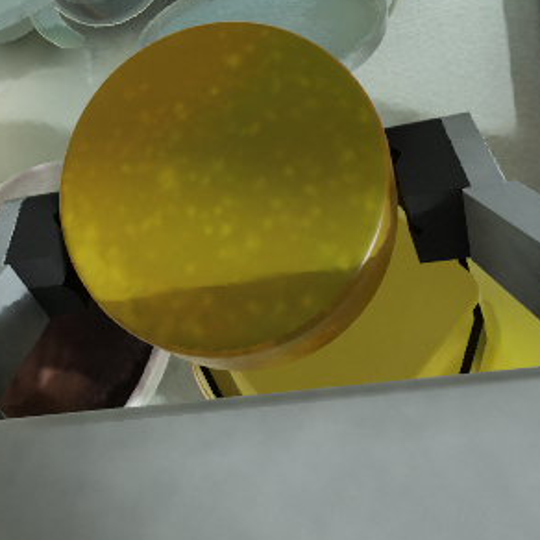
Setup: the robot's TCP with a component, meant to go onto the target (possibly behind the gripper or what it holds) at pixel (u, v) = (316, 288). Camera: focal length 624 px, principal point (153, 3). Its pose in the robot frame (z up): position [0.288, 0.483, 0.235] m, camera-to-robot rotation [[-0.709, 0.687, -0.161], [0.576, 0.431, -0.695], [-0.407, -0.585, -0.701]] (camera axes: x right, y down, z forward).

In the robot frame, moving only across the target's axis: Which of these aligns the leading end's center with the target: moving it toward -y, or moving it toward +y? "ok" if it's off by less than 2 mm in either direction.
+y
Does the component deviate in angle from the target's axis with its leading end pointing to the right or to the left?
left
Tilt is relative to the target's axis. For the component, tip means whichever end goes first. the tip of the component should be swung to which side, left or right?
right
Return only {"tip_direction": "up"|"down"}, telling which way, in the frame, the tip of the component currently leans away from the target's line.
{"tip_direction": "up"}
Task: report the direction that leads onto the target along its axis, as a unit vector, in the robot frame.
[0.00, 0.00, -1.00]
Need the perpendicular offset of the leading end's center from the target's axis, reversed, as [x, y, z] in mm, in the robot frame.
[1.5, 21.0, 0.0]
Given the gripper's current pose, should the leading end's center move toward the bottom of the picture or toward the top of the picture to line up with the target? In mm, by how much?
down, 17.2 mm
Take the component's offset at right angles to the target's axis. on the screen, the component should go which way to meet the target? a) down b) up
a
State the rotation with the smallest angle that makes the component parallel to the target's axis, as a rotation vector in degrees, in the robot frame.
[6, 1, 0]
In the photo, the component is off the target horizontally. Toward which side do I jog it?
The right side
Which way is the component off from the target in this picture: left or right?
left
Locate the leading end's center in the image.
(235, 196)
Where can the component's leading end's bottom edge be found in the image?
(253, 371)
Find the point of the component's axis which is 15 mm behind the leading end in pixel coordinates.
(216, 172)
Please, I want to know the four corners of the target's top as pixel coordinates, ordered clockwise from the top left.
(307, 142), (492, 286), (328, 487), (170, 289)
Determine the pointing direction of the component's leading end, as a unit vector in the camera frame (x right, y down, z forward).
[0.34, 0.54, 0.77]
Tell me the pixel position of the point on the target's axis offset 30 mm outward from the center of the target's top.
(273, 237)
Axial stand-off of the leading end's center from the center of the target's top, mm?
7.5 mm
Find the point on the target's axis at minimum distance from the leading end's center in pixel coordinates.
(306, 277)
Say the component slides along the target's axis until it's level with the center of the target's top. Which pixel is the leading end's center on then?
(246, 209)
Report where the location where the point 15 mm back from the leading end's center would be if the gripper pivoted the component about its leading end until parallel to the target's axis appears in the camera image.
(210, 167)
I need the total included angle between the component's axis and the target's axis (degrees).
6.2 degrees
